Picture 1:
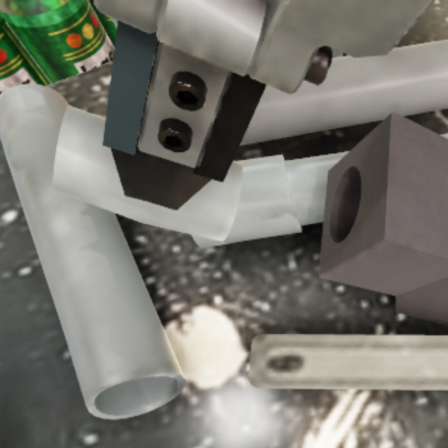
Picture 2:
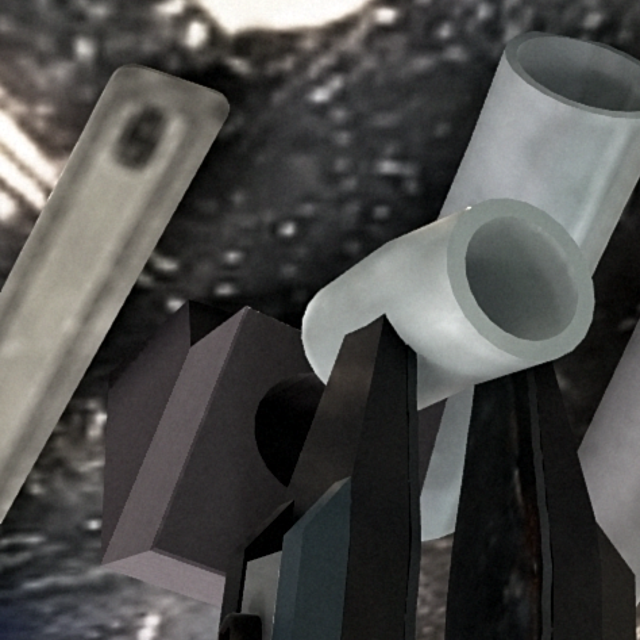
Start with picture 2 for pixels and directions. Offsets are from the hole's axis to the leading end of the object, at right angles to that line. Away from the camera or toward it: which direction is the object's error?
Toward the camera.
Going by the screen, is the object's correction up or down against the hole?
The correction is down on the screen.
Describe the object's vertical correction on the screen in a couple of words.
Move it down
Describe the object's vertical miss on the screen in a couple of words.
Too far up
